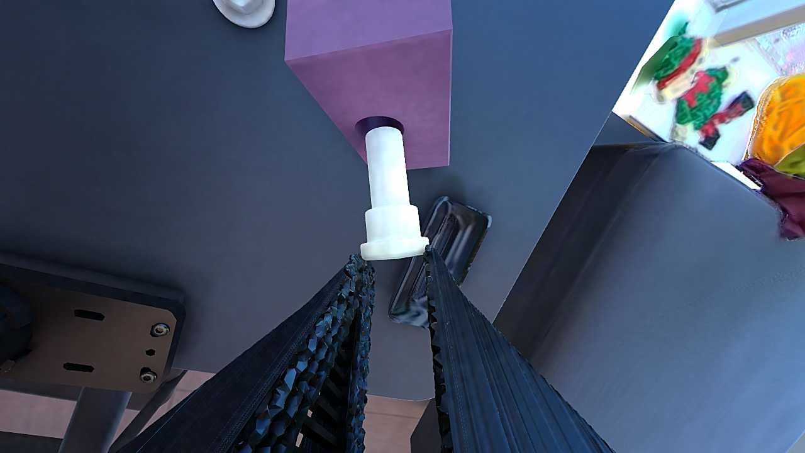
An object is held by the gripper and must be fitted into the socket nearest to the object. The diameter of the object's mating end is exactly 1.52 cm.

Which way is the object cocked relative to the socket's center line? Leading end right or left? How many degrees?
left, 5°
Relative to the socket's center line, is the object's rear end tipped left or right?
right
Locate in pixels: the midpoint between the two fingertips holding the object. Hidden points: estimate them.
(397, 261)
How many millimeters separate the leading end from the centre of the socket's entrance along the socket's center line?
3.2 mm
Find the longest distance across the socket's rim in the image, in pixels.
50 px
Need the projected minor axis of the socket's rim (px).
27 px
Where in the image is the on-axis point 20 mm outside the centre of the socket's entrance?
(380, 175)
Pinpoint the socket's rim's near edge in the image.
(379, 115)
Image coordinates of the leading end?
(383, 135)
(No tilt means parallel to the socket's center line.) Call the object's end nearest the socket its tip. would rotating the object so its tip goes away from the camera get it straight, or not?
yes
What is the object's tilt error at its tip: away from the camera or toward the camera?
The tip is off by 2° toward the camera.
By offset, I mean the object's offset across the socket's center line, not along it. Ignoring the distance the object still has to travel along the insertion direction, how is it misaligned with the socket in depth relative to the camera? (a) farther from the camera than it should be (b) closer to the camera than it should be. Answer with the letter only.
b
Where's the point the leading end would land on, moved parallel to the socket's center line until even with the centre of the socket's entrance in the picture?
(383, 128)
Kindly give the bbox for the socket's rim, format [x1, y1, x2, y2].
[354, 116, 404, 142]
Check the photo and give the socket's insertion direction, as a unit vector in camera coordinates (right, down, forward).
[-0.03, -0.99, 0.15]
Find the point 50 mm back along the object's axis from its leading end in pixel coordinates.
(395, 255)
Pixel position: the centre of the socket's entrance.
(379, 130)
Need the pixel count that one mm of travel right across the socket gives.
2.4
